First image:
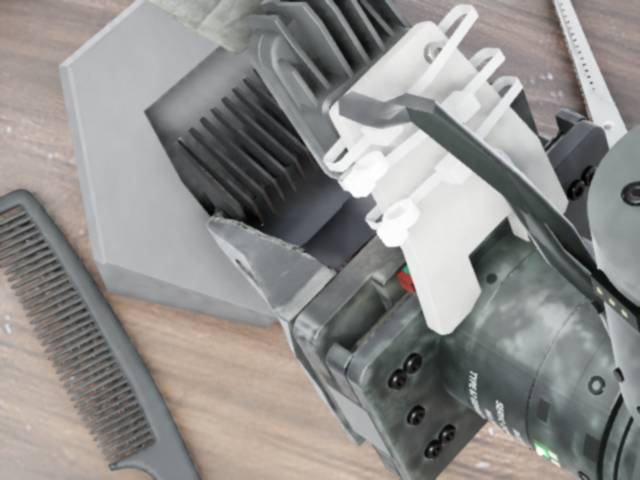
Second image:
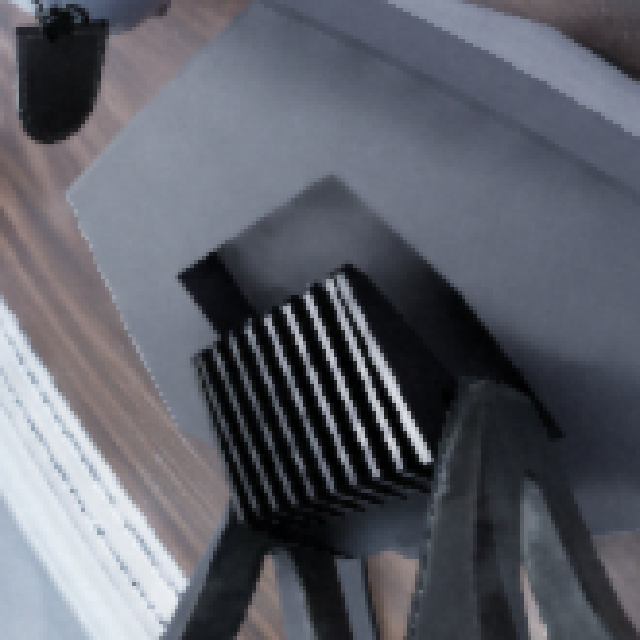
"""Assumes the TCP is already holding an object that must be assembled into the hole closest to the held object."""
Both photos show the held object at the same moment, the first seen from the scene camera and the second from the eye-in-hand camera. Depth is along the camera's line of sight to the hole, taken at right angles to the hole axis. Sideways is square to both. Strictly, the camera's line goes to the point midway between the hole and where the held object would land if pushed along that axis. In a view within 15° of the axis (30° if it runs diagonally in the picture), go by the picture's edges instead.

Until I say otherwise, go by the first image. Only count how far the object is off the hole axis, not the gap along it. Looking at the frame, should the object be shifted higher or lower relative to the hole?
Higher
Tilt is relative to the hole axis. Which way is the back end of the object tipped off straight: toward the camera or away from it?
The back end is tipped away from the camera.
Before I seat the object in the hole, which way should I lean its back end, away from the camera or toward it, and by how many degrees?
Toward the camera, by 1.6 degrees.
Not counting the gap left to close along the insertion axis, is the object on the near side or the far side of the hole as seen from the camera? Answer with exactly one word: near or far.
far
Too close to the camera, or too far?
Too far.
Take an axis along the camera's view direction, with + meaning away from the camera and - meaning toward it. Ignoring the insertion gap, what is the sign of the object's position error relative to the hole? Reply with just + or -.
+
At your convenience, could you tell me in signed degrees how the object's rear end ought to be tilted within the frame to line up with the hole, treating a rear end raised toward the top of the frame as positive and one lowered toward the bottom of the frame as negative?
-5.6°
